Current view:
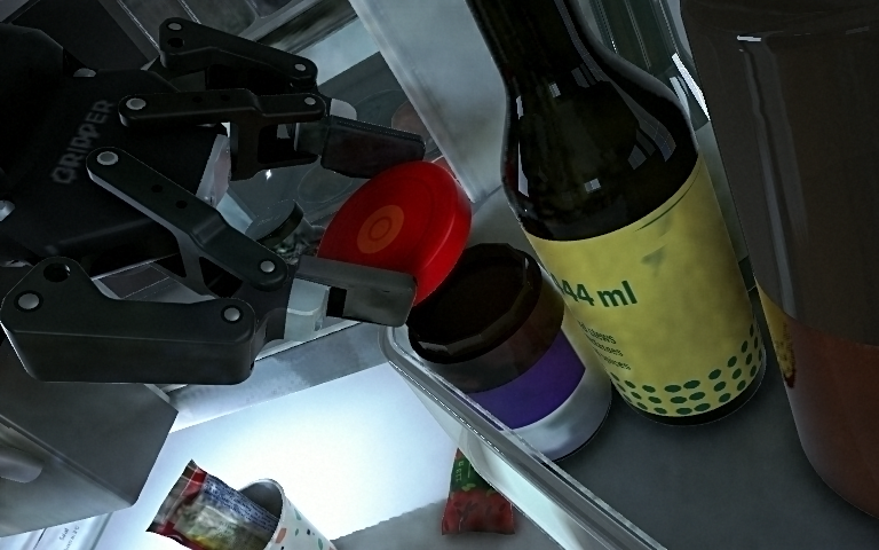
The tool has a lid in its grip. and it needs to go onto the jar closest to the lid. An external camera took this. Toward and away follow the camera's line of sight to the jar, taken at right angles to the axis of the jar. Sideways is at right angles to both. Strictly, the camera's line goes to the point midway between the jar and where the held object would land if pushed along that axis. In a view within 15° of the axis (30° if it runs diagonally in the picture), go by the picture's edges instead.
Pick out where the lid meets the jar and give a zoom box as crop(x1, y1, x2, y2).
crop(280, 140, 610, 470)
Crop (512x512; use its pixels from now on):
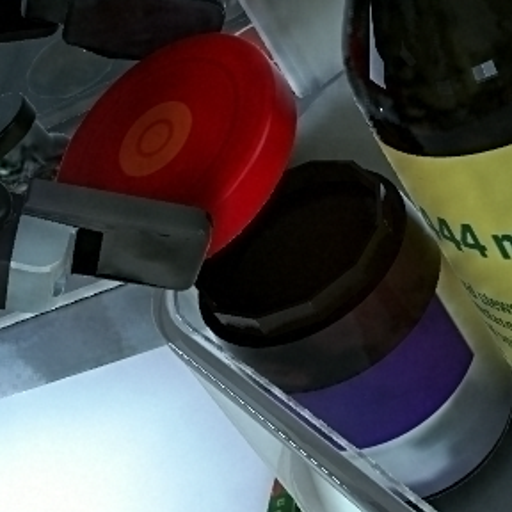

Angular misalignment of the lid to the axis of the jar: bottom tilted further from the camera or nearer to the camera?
Further

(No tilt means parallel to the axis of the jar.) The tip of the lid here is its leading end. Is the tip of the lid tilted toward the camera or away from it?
away

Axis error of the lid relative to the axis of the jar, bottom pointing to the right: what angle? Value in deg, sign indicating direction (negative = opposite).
+9

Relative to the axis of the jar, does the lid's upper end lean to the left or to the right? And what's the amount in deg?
Left, 9°

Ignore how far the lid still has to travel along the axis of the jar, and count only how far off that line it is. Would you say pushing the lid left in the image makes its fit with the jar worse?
Yes

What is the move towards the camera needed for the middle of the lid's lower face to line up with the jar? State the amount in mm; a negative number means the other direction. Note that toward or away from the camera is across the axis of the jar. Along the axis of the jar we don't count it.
-6.4

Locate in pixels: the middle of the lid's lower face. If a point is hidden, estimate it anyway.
[182, 163]

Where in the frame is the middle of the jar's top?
[284, 233]

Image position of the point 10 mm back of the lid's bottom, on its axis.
[157, 140]

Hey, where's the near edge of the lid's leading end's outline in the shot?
[235, 238]

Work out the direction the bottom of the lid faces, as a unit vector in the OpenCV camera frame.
[0.54, 0.51, 0.67]

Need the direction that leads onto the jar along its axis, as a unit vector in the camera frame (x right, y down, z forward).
[0.48, 0.68, 0.55]

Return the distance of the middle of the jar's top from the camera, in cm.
25.0 cm

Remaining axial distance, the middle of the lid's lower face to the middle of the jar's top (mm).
38.9 mm

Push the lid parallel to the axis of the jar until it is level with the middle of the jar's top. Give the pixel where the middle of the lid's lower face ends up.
[258, 269]

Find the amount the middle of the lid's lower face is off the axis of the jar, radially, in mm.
12.8 mm

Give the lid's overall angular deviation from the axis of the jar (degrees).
13°
